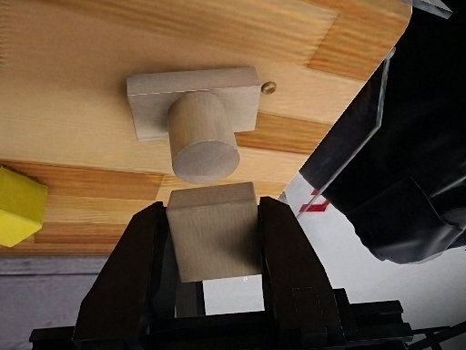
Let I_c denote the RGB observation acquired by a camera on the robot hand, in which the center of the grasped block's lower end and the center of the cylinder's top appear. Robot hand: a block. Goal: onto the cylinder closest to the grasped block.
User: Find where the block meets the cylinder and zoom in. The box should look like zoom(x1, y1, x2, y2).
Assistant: zoom(120, 100, 300, 280)
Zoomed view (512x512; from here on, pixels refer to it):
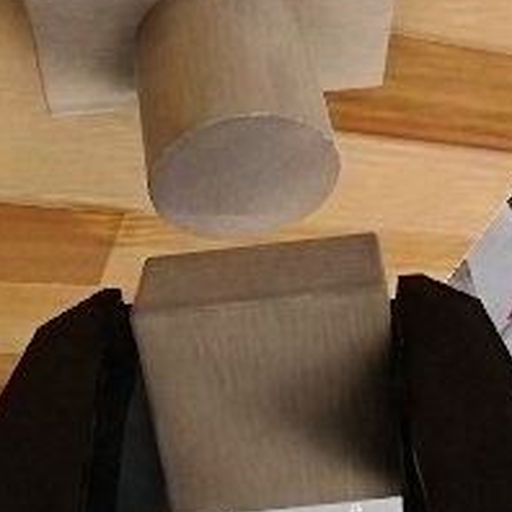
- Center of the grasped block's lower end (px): [276, 346]
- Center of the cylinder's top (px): [245, 182]
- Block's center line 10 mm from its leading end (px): [274, 389]
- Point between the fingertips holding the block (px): [273, 350]
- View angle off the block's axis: 31°
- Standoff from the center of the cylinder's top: 30.3 mm
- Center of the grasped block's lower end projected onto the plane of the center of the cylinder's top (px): [244, 172]
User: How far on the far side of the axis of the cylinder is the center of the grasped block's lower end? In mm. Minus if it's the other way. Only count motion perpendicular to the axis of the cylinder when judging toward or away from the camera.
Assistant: -2.4
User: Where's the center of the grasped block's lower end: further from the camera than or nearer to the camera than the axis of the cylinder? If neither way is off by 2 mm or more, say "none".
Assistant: Nearer
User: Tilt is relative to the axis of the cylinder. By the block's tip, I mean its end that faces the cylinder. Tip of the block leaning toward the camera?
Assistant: No
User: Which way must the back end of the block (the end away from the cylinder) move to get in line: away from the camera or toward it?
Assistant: Away from the camera
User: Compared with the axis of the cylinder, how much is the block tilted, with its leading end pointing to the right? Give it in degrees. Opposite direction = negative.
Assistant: 6
